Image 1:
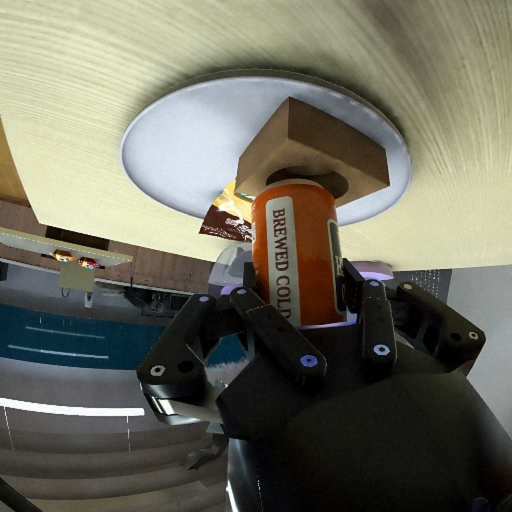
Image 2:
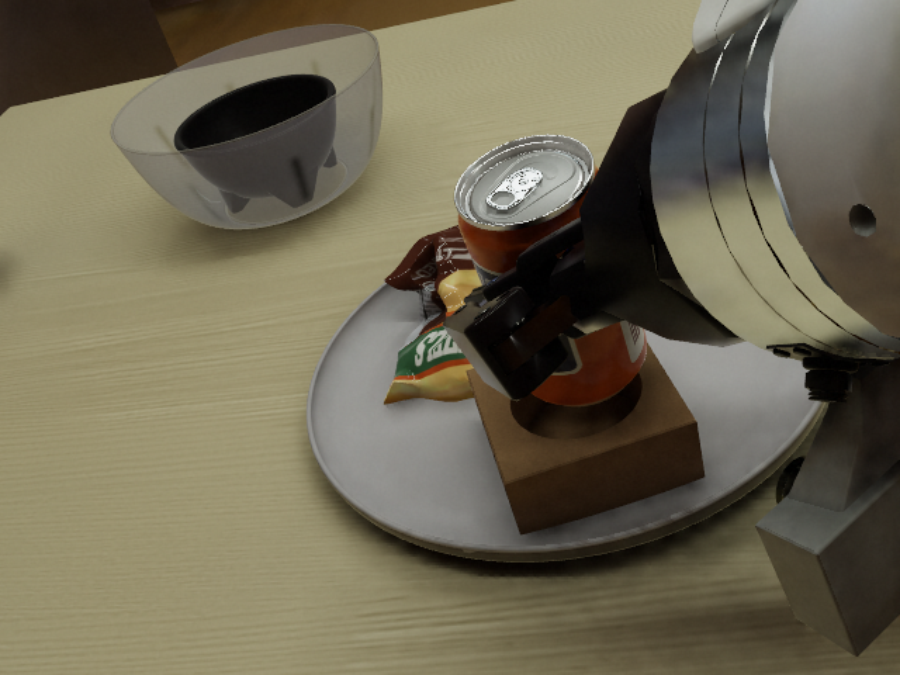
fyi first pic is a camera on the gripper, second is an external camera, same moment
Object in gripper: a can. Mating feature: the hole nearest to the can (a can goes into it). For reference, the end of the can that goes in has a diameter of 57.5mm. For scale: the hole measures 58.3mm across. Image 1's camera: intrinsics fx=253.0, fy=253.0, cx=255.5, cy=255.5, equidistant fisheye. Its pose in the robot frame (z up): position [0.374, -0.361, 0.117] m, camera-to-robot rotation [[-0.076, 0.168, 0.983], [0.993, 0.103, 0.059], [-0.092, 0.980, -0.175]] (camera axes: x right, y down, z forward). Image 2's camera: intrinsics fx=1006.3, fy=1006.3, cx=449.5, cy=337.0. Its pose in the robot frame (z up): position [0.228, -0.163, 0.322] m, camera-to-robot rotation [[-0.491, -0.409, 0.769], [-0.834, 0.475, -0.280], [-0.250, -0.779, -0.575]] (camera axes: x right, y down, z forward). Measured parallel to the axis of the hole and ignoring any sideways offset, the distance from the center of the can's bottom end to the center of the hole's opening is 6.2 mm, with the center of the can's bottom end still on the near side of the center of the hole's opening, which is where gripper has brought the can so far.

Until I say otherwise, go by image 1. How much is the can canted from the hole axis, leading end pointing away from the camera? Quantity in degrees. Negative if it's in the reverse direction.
+3

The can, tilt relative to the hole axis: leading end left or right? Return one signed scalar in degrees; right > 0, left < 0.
-8

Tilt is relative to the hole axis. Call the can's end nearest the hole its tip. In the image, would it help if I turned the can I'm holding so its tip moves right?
Yes
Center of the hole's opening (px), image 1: (307, 186)
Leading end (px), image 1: (291, 195)
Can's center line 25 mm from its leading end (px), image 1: (295, 228)
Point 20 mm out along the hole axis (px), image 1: (306, 213)
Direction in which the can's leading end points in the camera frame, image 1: [-0.03, -0.97, 0.24]
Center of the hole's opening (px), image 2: (575, 392)
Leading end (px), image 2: (585, 367)
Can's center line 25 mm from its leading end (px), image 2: (572, 327)
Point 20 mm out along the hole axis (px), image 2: (566, 357)
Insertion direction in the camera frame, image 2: [0.25, 0.78, 0.57]
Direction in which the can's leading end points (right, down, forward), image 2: [0.31, 0.69, 0.66]
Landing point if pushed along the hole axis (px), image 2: (587, 377)
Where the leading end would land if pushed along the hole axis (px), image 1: (292, 187)

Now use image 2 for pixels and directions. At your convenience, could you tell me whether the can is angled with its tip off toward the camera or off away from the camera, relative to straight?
Away

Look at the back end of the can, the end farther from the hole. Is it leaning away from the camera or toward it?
Toward it
